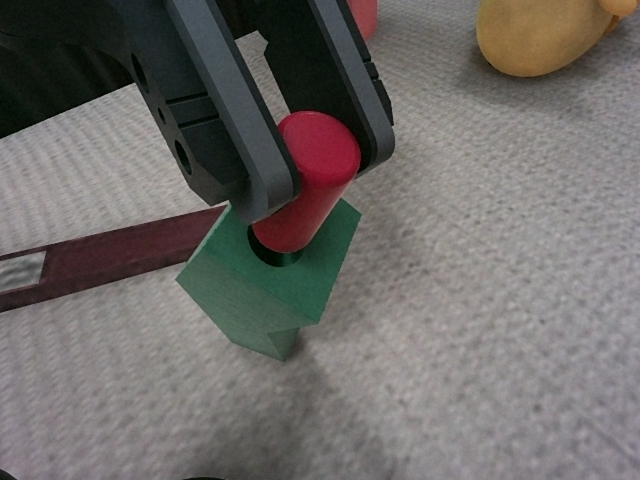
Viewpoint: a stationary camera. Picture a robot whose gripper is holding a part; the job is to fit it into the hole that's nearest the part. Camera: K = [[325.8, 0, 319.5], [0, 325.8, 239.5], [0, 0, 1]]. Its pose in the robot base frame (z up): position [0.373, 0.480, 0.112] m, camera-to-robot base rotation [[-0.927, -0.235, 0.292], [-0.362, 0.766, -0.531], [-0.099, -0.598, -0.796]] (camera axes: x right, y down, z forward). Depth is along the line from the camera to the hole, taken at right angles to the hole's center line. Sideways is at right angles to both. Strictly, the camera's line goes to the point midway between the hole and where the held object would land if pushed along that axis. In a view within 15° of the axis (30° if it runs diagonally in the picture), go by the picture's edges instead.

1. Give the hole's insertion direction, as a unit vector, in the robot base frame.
[0.65, 0.00, -0.76]
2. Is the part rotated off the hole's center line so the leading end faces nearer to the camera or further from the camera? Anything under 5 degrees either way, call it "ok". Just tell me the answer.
further
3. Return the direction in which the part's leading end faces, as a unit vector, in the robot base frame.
[0.44, -0.03, -0.90]
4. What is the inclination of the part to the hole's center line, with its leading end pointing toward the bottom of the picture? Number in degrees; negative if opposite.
13
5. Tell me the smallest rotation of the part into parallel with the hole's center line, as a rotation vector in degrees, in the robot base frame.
[1, -15, 1]
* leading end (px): (282, 225)
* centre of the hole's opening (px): (277, 236)
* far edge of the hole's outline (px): (298, 221)
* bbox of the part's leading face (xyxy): [250, 198, 312, 254]
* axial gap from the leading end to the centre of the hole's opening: 5.2 mm
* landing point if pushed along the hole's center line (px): (274, 231)
